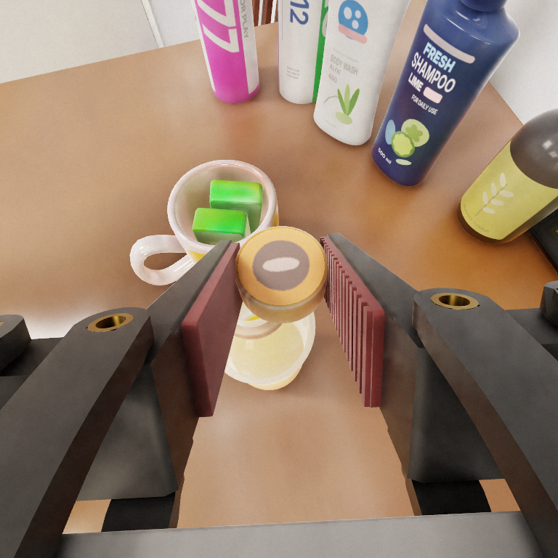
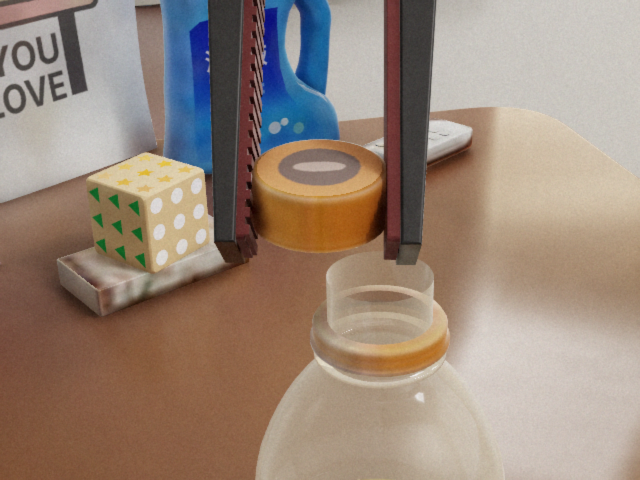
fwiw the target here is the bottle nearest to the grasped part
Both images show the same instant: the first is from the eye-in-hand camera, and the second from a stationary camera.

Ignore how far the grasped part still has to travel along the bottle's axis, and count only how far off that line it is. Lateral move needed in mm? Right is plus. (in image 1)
-13.9 mm

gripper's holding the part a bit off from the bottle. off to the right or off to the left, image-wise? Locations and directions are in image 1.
to the right

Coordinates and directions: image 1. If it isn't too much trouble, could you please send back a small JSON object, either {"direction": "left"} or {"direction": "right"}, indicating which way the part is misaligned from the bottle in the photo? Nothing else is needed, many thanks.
{"direction": "right"}

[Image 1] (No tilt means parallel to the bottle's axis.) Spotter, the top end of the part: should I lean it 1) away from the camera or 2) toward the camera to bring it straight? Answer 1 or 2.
2

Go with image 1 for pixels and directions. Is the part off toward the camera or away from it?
toward

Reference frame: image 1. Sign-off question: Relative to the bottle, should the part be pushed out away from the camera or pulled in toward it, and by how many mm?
Out away from the camera, 4.2 mm

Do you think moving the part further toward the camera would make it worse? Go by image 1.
Yes
